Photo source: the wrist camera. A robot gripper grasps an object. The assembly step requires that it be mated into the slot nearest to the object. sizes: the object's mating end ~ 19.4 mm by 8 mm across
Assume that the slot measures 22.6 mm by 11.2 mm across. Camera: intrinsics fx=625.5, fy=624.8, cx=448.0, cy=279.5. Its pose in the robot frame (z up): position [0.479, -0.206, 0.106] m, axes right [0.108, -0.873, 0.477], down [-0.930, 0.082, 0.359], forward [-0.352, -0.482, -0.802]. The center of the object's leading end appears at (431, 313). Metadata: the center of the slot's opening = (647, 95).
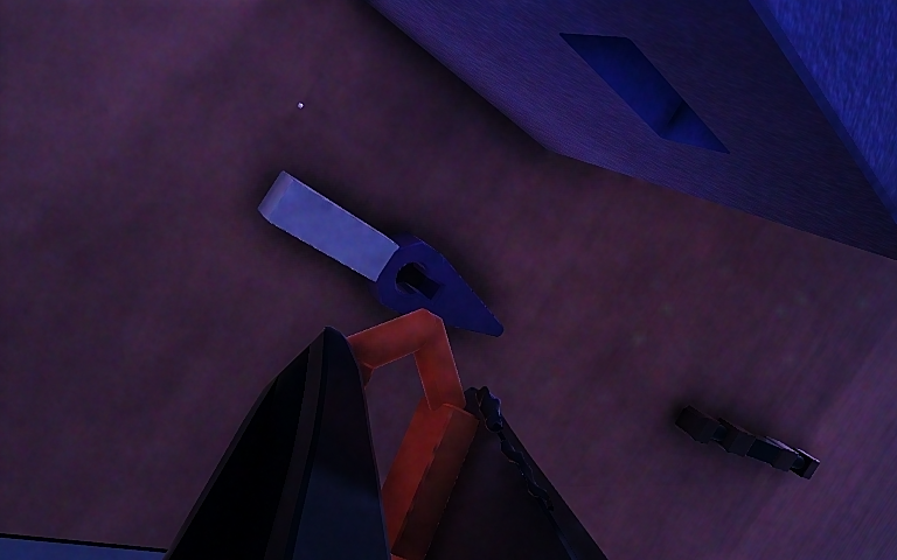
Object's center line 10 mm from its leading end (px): (396, 391)
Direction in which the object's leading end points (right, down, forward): [0.39, -0.89, 0.24]
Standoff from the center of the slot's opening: 34.4 mm
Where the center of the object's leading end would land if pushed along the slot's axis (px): (586, 58)

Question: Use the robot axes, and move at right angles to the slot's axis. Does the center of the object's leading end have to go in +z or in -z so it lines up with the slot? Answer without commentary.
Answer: +z

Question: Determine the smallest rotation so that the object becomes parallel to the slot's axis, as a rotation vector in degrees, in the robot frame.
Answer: [-9, -16, 5]

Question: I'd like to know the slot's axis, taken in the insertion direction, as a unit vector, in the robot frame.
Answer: [0.87, -0.49, 0.00]

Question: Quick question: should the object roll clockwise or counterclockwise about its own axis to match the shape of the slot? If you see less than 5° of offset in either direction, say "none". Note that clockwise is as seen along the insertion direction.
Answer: Clockwise

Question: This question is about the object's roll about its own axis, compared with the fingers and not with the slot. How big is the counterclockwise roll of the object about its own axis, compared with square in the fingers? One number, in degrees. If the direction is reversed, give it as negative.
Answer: +8.2

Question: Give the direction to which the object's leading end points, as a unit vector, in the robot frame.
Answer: [0.78, -0.53, -0.32]

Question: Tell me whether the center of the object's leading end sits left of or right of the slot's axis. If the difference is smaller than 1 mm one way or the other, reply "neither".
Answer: Left

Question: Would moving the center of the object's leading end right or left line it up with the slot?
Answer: Right

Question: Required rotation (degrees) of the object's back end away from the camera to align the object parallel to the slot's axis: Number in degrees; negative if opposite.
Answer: +17.5
